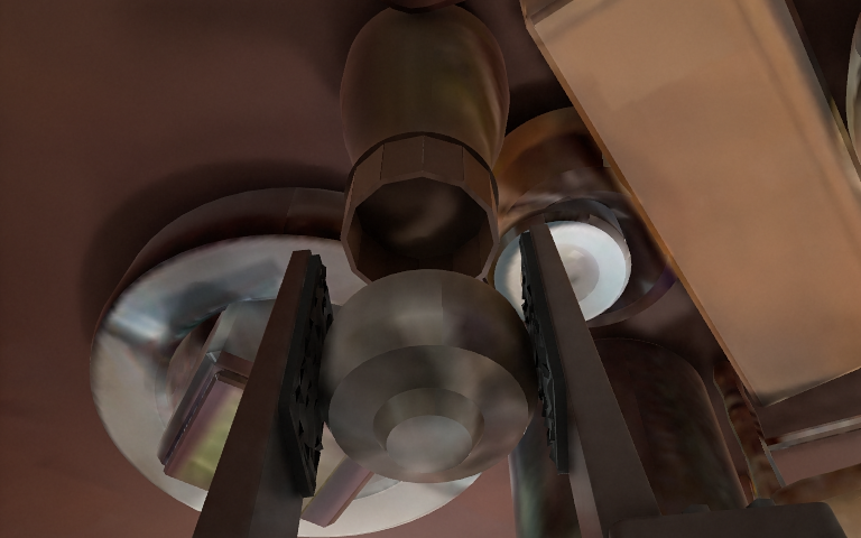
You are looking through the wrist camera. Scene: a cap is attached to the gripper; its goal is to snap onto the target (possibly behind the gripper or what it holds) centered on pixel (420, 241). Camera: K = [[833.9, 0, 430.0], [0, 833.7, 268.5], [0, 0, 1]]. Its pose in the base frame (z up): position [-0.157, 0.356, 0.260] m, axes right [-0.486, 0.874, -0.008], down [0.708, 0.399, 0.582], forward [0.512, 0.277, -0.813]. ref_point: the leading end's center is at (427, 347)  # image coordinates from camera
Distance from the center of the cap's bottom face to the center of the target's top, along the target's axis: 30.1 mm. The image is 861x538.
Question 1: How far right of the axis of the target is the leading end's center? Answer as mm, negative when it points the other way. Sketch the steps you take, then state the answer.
Leading end at (427, 347), target at (420, 241)
Gap along the axis ≈ 30.1 mm
Pushed straight on, it lands at (428, 263)
Its miss has a component of 9.0 px right
Scale that way ≈ 4.28 px/mm
Offset = 9.0 / 4.28 = 2.1 mm
Answer: +2.1
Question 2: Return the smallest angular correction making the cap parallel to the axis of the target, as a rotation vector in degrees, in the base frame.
[2, 0, 0]
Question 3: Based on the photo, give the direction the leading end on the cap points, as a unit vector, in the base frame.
[-0.01, -0.03, -1.00]
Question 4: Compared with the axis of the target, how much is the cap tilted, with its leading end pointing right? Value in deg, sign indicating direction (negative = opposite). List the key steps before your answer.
Leading end at (427, 347)
20 mm back along its center line: (428, 419)
If it were straight, that would be at (426, 418)
The difference has a component of 2.7 px right
At about 5.35 px/mm, that's 2.7 / 5.35 = 0.5 mm
Its rear end leans asin(0.5 / 20) = 1° that way, so its leading end points left
Answer: -1
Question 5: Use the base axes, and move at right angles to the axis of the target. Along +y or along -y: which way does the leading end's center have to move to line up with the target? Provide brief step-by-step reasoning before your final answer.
Move right ≈ -2.1 mm, along [-0.46, 0.89, 0.00]
Move farther from the camera ≈ -6.2 mm, along [0.89, 0.46, 0.00]
y: -2.1 × 0.89 + -6.2 × 0.46 = -4.7 mm
Answer: -y
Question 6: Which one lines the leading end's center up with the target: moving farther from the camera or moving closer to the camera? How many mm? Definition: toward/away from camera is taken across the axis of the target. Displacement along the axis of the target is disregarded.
6.2 mm closer
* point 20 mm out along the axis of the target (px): (418, 293)
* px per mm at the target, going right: 4.3
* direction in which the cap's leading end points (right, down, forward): [-0.02, -0.60, 0.80]
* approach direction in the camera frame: [0.01, -0.58, 0.81]
